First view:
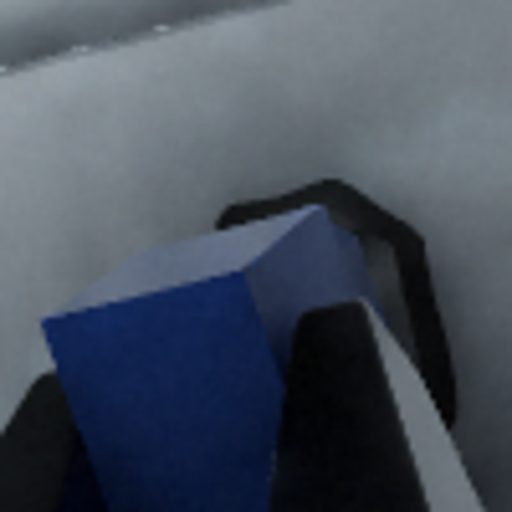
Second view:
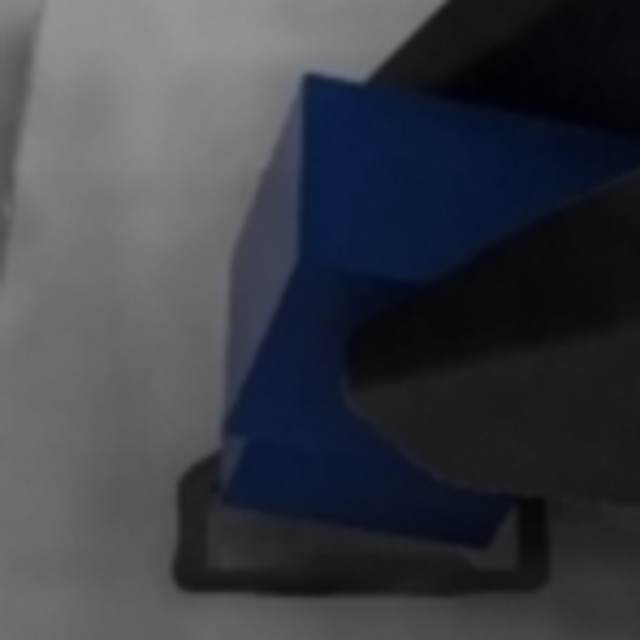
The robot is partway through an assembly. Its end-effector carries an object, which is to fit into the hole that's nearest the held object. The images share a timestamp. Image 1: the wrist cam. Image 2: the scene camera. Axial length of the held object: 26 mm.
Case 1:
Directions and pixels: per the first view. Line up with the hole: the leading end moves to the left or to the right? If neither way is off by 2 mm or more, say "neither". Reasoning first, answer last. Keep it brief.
Leading end at x=327, y=337, hole at x=340, y=344
Gap along the axis ≈ 3.2 mm
Pushed straight in, it lands at x=339, y=340
Its miss has a component of 0.6 px to the left
Scale that way ≈ 14.6 px/mm
Offset = 0.6 / 14.6 = 0.0 mm
Answer: neither
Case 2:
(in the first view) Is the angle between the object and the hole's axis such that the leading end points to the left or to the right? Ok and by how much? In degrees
Right, 2°
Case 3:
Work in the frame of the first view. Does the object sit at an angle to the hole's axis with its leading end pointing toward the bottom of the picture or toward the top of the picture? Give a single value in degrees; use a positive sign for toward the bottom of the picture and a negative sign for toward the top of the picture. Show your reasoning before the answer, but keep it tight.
Leading end at x=327, y=337
20 mm back along its center line: x=235, y=432
If it were straight, that would be at x=243, y=317
The difference has a component of 114.2 px toward the bottom of the picture
At about 17.07 px/mm, that's 114.2 / 17.07 = 6.7 mm
Its rear end leans asin(6.7 / 20) = 20° that way, so its leading end points toward the top of the picture
Answer: -20
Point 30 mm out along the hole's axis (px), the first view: x=209, y=313
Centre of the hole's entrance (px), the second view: x=361, y=503
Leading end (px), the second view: x=354, y=469
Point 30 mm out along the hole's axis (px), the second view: x=336, y=138
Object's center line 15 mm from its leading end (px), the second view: x=429, y=326
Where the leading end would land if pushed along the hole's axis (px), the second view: x=357, y=503
